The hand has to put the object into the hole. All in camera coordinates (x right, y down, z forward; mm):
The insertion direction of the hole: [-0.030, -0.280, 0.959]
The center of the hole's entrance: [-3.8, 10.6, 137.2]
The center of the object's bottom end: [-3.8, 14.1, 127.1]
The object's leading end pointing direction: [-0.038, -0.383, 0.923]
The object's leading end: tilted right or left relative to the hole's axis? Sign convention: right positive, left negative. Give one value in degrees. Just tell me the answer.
0

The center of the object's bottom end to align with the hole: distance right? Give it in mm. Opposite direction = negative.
0.3

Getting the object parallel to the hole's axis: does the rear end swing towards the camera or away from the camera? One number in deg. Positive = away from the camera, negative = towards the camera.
-6

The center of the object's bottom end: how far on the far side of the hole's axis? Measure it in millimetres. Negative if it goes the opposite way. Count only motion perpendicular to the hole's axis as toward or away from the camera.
0.5
